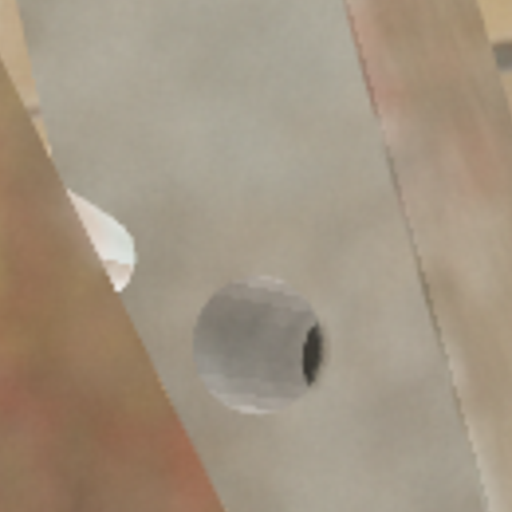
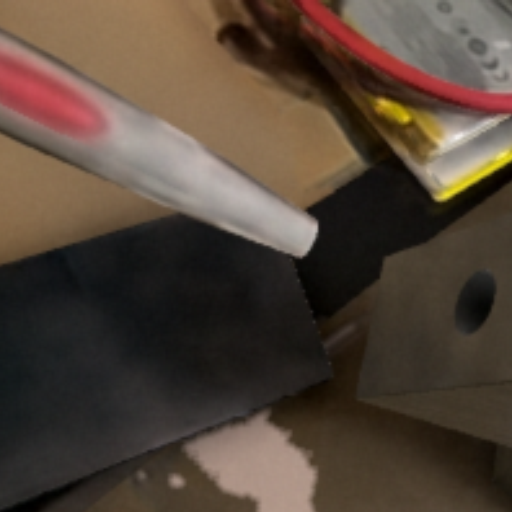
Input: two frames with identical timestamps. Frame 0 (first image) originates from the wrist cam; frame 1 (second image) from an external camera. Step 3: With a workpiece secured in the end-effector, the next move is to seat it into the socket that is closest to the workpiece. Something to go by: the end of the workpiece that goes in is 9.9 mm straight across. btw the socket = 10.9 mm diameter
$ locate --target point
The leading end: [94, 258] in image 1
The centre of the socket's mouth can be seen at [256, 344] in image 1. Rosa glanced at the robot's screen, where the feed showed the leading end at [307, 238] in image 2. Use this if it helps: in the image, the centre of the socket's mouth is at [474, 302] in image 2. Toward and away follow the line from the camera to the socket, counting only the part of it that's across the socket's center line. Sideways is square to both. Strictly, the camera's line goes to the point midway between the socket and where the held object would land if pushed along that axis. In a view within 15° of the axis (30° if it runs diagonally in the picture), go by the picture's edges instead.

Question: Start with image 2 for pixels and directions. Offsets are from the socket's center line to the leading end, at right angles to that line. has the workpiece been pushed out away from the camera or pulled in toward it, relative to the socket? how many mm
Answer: pushed out away from the camera, 4.3 mm

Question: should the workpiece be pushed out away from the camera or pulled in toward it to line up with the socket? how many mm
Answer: pulled in toward the camera, 4.3 mm

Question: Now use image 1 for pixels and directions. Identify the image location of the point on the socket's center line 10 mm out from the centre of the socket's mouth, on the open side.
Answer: [205, 336]

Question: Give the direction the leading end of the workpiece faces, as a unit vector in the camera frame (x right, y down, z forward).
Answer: [0.48, 0.15, 0.86]

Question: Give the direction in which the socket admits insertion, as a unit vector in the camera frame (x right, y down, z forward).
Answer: [0.55, 0.15, 0.82]

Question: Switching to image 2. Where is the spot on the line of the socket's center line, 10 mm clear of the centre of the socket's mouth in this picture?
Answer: [422, 280]

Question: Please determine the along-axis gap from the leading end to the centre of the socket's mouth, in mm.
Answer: 27.6 mm

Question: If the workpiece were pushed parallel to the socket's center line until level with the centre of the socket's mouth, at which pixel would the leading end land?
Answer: [460, 302]

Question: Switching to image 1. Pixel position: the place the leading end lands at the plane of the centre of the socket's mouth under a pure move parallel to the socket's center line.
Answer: [250, 290]

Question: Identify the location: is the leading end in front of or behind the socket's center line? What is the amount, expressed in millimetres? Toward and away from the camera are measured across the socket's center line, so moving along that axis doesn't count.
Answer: Behind, 1.3 mm
